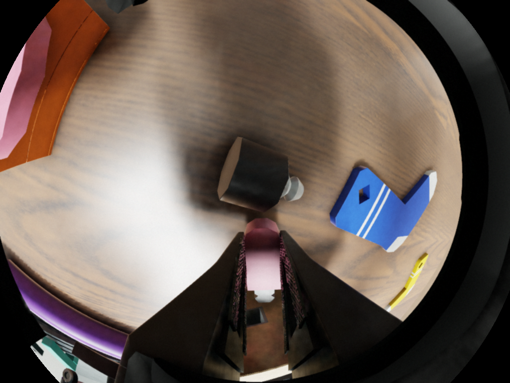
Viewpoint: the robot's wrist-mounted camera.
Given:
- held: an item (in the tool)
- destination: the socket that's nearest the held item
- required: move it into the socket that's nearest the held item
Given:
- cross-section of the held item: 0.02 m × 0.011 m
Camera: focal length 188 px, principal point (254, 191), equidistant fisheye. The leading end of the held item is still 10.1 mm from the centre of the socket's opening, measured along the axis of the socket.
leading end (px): (264, 299)
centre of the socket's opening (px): (246, 318)
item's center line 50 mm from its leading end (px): (262, 238)
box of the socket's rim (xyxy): [229, 308, 264, 328]
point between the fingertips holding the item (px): (262, 239)
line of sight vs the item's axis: 39°
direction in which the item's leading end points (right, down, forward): [0.06, 0.95, 0.30]
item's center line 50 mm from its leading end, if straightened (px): (262, 240)
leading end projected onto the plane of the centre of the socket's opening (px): (265, 308)
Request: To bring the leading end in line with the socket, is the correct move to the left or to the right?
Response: left
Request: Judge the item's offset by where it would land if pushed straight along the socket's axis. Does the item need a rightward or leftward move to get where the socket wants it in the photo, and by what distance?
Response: Leftward, 13.1 mm
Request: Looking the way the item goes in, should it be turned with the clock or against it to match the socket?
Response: Against it
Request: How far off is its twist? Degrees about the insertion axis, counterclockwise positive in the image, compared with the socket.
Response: -16
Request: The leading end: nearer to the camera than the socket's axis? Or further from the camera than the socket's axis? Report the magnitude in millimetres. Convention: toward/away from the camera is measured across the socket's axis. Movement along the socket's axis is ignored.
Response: further, 7.5 mm
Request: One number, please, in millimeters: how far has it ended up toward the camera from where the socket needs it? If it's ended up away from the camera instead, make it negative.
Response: -7.5 mm
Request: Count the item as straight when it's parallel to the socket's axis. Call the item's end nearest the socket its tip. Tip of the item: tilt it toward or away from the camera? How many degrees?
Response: Away, 2°
